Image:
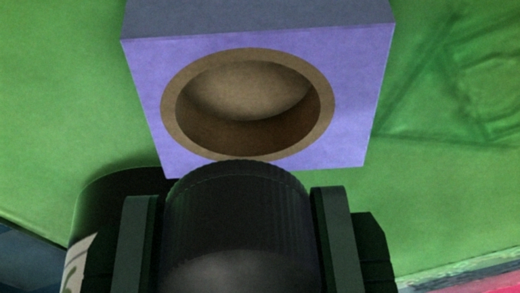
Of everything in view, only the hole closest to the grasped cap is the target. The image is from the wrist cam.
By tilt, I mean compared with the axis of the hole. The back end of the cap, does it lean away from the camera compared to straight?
No
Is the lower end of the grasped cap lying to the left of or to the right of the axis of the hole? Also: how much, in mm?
left, 3 mm
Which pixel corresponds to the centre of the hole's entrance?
(248,114)
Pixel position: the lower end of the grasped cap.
(238,208)
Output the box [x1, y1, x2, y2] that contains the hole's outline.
[174, 60, 320, 156]
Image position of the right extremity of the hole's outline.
(320,111)
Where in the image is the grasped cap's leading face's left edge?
(165,211)
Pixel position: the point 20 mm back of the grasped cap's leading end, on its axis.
(240,286)
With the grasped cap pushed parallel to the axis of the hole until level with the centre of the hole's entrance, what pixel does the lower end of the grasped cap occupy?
(235,113)
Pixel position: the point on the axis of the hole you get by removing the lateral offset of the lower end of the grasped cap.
(253,208)
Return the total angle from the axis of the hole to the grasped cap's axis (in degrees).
10°
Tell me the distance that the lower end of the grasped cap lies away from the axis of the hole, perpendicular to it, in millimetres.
3 mm
